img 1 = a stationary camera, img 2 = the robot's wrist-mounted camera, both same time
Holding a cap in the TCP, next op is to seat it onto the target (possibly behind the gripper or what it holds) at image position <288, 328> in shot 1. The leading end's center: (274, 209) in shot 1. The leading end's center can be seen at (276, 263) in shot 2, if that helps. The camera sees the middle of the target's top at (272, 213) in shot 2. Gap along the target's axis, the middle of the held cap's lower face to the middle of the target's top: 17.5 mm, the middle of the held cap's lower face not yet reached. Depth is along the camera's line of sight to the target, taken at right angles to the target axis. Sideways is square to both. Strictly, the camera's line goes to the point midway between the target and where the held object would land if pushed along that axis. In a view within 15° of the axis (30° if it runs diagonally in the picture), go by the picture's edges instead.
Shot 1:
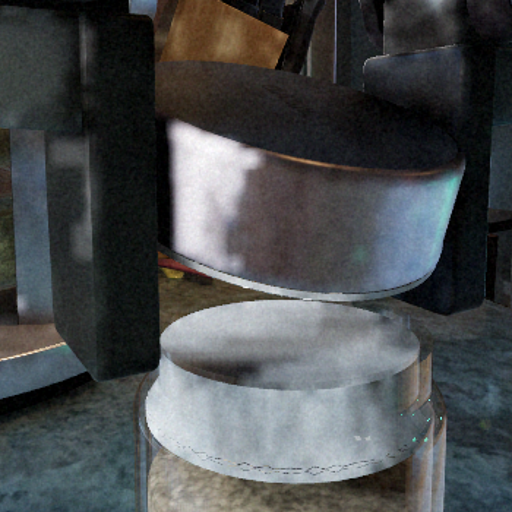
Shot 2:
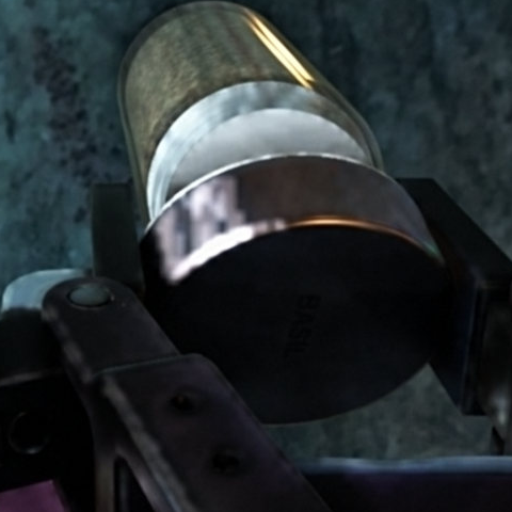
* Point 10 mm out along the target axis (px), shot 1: (288, 259)
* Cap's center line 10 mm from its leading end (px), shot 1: (290, 140)
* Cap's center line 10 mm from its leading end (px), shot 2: (290, 313)
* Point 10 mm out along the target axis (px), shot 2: (284, 238)
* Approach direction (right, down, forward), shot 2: [0.02, -0.29, 0.96]
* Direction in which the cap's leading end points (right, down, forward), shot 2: [-0.03, -0.60, 0.80]
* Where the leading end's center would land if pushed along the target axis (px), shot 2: (256, 218)
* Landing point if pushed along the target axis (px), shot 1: (274, 333)
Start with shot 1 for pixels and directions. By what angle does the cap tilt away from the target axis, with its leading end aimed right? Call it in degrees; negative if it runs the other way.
-13
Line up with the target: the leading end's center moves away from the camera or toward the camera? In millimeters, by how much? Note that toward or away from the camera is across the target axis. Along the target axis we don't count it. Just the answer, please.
Away, 2.1 mm
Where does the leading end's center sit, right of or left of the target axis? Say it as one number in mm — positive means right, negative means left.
-1.9
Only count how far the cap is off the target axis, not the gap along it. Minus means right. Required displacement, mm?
-1.9 mm
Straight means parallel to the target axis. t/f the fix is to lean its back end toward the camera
false
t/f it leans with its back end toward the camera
true
